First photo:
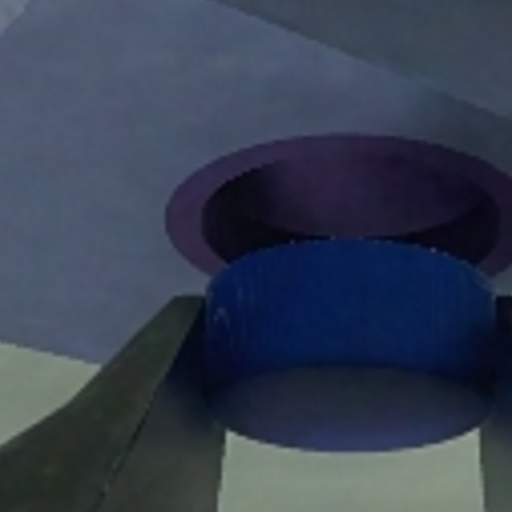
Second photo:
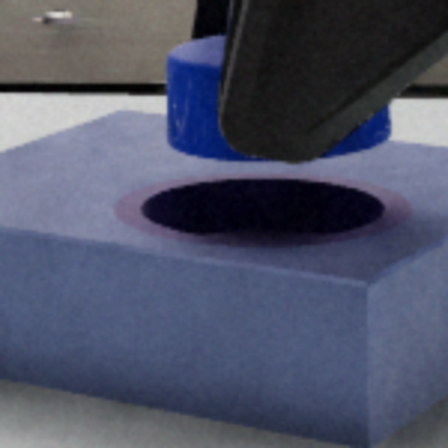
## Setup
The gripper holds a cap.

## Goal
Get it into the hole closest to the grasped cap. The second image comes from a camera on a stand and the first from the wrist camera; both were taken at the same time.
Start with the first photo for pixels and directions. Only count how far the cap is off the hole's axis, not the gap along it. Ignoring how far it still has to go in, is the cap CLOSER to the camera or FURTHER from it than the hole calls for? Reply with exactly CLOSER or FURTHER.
CLOSER
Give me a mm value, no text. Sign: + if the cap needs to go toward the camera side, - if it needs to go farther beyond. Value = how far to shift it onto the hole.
-2
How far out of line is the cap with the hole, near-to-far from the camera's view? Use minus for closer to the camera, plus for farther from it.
-2 mm
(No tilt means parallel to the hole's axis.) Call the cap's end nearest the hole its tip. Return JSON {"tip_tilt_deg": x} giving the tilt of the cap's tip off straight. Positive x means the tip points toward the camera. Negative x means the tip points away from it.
{"tip_tilt_deg": 2}
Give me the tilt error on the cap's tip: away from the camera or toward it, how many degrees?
Toward the camera, 2°
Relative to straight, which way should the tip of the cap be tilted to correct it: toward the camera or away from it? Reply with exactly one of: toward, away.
away
